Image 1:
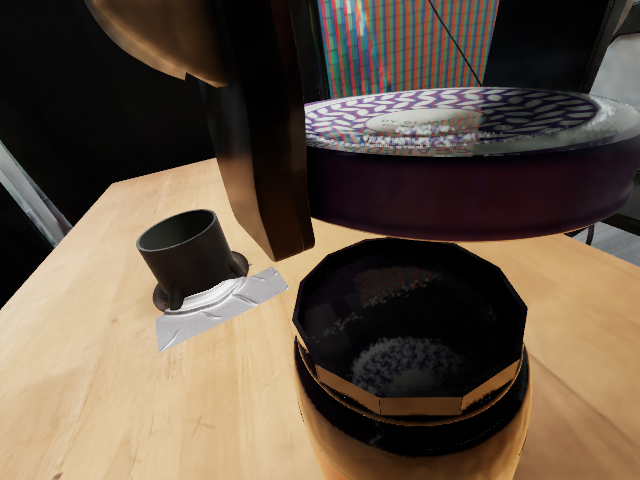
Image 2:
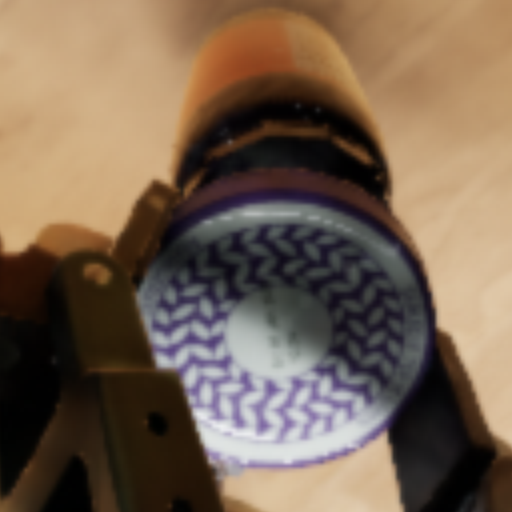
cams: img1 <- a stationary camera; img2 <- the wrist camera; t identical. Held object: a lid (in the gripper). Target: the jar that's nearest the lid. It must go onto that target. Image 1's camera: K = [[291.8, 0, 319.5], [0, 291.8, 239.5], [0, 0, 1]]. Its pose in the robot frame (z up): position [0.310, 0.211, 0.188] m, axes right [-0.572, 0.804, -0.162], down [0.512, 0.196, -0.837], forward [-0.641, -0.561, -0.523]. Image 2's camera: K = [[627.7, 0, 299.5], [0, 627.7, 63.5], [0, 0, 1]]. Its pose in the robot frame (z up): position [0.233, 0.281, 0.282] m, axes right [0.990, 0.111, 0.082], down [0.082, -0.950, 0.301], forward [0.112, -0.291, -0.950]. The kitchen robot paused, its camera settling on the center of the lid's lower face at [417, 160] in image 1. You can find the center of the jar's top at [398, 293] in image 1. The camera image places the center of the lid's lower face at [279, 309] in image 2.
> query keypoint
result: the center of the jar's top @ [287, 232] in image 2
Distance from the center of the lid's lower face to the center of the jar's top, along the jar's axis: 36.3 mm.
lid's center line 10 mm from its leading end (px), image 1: [423, 110]
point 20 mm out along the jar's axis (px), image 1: [396, 231]
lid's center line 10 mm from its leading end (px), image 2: [279, 338]
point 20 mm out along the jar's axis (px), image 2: [292, 277]
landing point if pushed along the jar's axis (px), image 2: [272, 221]
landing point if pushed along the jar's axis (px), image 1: [416, 286]
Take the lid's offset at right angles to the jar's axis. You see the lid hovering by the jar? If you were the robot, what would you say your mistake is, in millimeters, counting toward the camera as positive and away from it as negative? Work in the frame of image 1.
-2.9 mm
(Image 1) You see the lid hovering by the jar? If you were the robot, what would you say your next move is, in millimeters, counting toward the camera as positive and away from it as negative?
+2.9 mm
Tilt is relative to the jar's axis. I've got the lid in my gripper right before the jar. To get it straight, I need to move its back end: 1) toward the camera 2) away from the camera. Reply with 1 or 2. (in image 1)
1
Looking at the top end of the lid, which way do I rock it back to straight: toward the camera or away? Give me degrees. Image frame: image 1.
Toward the camera, 2°
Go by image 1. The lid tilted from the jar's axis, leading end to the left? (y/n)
yes
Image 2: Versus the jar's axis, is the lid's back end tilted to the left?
yes
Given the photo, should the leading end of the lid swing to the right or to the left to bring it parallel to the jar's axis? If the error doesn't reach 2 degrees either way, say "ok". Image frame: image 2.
left
